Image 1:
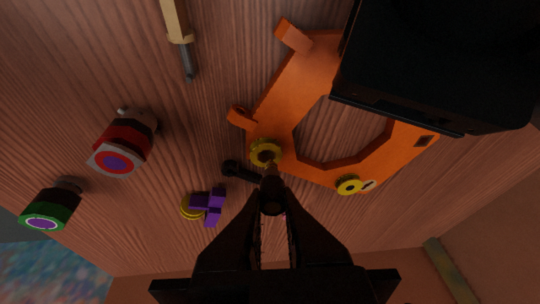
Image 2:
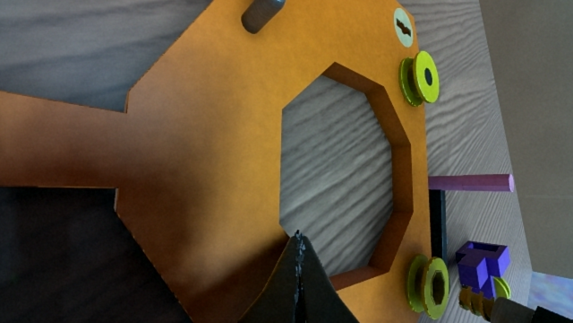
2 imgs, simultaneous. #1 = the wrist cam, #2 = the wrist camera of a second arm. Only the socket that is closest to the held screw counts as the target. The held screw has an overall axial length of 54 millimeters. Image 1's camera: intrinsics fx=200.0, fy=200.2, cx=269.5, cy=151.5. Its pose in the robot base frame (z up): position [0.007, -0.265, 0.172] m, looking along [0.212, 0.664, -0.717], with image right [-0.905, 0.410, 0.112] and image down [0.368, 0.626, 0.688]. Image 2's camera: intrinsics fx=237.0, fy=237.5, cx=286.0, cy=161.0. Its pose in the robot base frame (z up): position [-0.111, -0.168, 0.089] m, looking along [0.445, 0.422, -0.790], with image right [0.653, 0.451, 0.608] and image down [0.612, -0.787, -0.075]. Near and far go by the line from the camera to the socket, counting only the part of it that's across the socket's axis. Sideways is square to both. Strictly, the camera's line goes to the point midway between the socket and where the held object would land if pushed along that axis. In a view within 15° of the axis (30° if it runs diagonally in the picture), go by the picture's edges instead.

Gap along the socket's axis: 1.27 cm
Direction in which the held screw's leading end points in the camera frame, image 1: [-0.02, -0.58, 0.82]
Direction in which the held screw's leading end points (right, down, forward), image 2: [-0.54, -0.08, 0.84]
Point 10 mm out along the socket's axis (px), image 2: (458, 294)
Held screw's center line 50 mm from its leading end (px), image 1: (272, 204)

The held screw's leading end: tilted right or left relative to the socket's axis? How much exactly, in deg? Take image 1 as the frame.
Right, 5°
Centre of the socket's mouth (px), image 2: (438, 287)
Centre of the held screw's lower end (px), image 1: (271, 163)
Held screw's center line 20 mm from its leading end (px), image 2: (511, 318)
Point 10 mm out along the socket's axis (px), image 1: (267, 163)
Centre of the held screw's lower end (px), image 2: (461, 295)
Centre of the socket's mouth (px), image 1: (266, 156)

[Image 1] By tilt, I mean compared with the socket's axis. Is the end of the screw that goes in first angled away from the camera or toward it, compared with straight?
away

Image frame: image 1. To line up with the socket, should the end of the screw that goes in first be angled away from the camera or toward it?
toward
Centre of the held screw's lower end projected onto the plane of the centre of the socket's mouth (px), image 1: (269, 154)

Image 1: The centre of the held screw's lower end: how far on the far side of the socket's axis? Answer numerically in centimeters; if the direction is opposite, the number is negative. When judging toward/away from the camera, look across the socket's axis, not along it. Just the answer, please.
-0.23
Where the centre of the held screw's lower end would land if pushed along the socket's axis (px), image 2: (435, 287)

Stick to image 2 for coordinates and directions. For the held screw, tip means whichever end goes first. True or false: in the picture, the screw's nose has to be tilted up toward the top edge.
False

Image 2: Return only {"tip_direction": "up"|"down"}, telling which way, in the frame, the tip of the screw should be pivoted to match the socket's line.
{"tip_direction": "down"}
